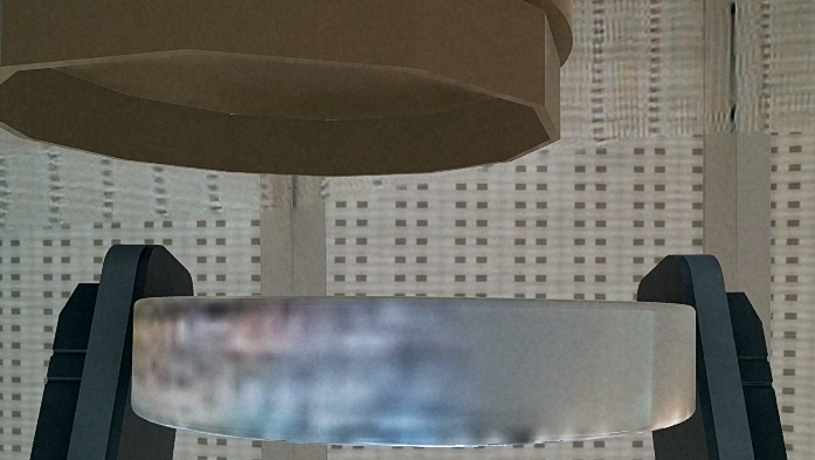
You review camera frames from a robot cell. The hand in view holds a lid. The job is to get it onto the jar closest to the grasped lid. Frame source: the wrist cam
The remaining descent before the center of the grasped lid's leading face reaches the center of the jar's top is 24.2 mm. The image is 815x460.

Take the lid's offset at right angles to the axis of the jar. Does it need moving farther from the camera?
No.
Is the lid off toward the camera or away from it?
away
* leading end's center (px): (419, 304)
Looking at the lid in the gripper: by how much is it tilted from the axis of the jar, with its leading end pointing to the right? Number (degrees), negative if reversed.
1
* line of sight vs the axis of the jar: 79°
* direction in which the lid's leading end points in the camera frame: [0.01, -1.00, 0.10]
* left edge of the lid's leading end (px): (147, 301)
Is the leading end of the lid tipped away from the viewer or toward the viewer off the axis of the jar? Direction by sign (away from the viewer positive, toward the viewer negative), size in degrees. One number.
4
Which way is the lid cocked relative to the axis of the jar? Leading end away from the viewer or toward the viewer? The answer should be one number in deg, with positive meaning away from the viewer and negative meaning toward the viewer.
4
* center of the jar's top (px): (290, 138)
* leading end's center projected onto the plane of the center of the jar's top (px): (420, 155)
